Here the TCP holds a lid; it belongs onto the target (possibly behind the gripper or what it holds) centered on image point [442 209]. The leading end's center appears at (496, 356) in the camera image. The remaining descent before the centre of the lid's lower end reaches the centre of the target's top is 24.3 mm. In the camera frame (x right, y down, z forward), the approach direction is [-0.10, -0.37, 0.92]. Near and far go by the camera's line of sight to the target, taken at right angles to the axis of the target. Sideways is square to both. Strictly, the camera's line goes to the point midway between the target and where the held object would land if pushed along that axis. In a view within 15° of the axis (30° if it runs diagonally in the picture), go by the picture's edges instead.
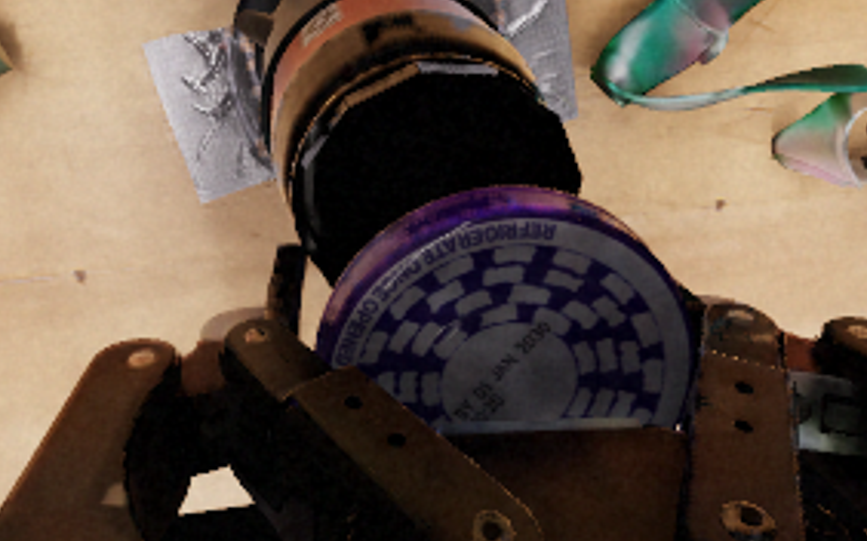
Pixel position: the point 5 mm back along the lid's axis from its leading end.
(504, 373)
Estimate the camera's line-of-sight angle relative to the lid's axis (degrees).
37°
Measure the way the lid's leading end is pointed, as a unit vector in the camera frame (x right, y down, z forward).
[-0.06, -0.27, 0.96]
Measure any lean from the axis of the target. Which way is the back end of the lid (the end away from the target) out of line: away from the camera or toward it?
Toward it
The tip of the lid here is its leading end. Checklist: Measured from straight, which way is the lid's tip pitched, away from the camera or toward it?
The tip is pitched 6° away from the camera.
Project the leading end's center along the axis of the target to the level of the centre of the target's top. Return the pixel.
(463, 281)
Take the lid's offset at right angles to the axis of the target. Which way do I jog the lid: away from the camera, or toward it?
toward
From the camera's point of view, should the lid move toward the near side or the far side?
Toward the near side.
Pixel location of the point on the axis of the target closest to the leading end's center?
(474, 274)
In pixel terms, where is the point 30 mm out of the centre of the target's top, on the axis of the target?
(483, 293)
